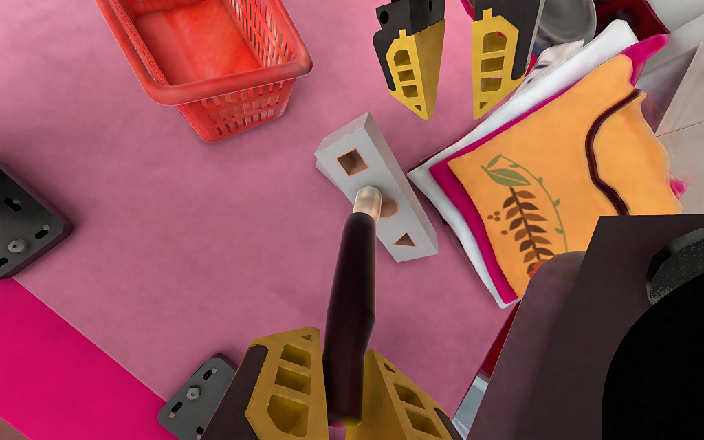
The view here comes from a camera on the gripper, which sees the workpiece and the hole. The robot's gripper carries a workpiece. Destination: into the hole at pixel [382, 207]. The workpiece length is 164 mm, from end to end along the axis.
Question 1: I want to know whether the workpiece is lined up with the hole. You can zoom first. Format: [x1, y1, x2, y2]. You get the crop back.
[290, 130, 440, 280]
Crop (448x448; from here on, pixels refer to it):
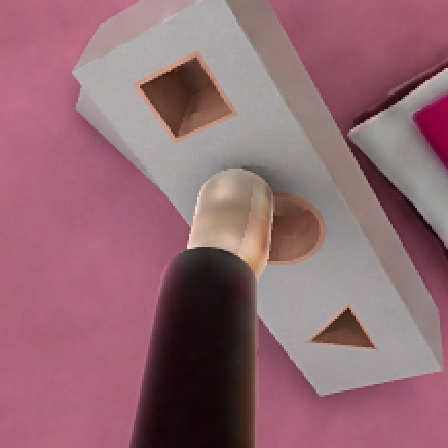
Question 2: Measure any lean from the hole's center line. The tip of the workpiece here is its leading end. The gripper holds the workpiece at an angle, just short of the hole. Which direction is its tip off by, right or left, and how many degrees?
Left, 4 degrees
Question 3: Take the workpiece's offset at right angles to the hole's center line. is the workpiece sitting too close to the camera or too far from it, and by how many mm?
too close to the camera, 13.7 mm
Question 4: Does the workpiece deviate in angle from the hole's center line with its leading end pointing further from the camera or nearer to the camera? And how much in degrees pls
12 degrees further
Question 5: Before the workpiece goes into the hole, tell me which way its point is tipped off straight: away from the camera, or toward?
Away
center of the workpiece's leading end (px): [235, 200]
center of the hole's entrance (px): [275, 230]
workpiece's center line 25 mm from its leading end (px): [232, 242]
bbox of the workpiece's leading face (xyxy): [198, 166, 273, 232]
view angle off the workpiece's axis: 27 degrees
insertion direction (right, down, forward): [0.18, -0.69, 0.70]
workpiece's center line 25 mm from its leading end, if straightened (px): [224, 255]
